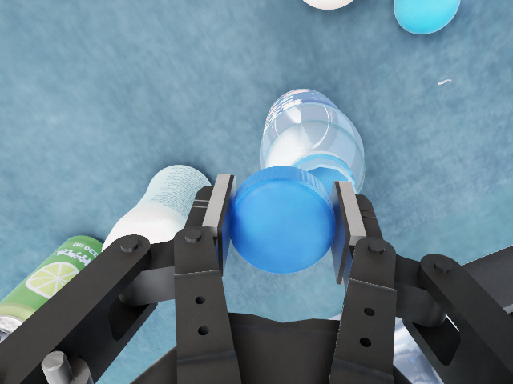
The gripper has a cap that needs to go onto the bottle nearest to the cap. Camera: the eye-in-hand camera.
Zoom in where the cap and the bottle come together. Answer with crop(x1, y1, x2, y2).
crop(150, 70, 400, 320)
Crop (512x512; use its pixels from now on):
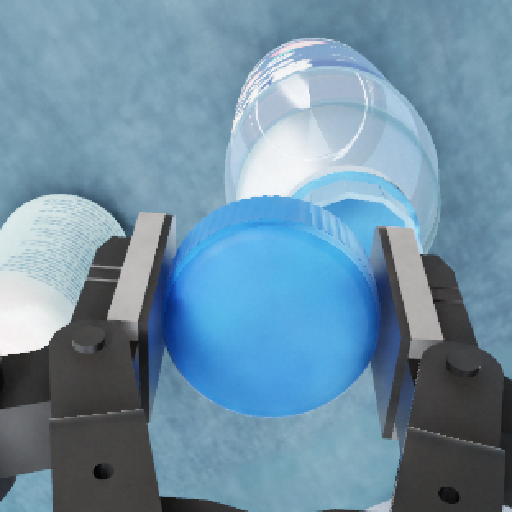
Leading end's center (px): (270, 292)
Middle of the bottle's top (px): (352, 259)
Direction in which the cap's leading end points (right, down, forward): [0.06, -0.36, 0.93]
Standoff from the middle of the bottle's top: 42.2 mm
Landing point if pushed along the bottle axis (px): (268, 224)
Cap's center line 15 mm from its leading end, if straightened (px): (271, 325)
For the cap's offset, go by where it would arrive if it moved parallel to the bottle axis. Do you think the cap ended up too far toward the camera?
Yes
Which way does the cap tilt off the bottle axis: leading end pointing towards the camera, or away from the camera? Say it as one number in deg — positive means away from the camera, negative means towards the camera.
-1
